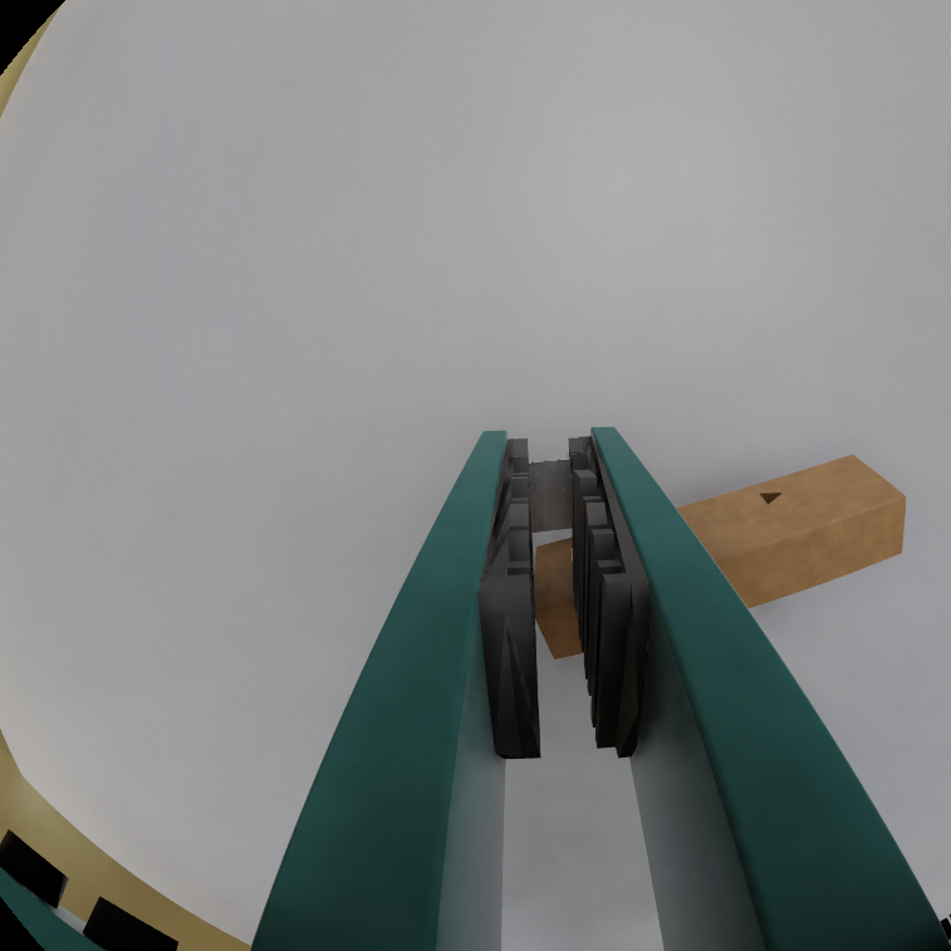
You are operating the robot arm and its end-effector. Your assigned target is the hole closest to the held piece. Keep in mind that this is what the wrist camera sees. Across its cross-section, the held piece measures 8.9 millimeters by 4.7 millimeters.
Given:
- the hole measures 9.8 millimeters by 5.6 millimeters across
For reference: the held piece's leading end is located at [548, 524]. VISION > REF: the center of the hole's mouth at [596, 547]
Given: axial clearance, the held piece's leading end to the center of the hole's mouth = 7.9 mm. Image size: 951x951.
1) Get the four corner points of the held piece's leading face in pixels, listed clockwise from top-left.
[522, 521], [568, 516], [574, 527], [525, 533]
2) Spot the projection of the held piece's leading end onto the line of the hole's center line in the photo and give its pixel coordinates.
[584, 512]
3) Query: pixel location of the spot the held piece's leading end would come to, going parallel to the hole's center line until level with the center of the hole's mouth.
[561, 558]
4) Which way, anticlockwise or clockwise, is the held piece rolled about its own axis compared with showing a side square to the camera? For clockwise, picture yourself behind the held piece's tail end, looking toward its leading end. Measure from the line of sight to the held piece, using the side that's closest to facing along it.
anticlockwise
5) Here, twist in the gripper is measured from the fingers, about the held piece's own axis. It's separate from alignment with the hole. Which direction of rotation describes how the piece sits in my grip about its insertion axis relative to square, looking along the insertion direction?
Counterclockwise
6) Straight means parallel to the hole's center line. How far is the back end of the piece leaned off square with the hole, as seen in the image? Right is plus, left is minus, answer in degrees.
17°
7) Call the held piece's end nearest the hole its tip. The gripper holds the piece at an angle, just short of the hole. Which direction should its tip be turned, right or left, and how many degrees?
Right, 17 degrees
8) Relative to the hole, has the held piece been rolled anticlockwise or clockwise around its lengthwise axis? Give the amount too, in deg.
12° anticlockwise
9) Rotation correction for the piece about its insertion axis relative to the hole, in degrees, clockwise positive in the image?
+12
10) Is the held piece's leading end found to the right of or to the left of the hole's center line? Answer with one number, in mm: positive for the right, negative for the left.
-7.1
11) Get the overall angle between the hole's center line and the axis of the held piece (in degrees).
17
